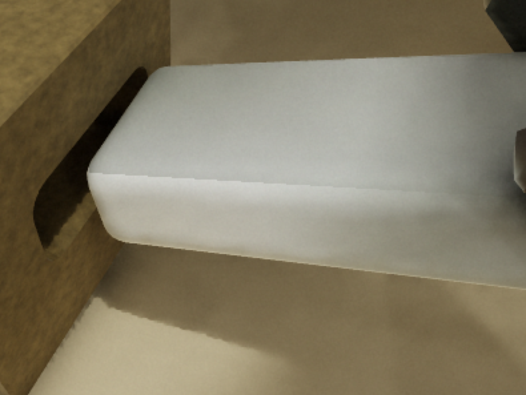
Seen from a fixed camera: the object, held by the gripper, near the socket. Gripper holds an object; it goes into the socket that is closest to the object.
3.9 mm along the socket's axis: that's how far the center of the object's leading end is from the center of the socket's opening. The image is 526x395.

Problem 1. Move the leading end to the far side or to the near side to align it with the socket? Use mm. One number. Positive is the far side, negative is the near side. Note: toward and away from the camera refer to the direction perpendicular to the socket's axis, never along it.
-2.2
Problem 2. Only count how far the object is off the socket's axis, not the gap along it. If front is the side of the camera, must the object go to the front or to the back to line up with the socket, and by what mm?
To the front, 2.2 mm.
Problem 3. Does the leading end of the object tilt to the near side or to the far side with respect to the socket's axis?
far side
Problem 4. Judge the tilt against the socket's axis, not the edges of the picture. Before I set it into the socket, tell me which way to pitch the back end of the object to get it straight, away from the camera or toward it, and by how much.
Away from the camera by 7°
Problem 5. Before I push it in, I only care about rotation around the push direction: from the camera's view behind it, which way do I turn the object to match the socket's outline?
Counterclockwise
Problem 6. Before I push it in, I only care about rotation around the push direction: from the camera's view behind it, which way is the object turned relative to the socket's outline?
Clockwise
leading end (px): (128, 147)
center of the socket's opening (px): (100, 160)
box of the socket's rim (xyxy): [27, 56, 150, 271]
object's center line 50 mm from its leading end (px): (389, 155)
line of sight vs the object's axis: 63°
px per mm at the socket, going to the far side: 1.9
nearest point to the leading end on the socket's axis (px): (116, 166)
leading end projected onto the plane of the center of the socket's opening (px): (112, 141)
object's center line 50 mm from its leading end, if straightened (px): (372, 238)
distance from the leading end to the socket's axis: 5.1 mm
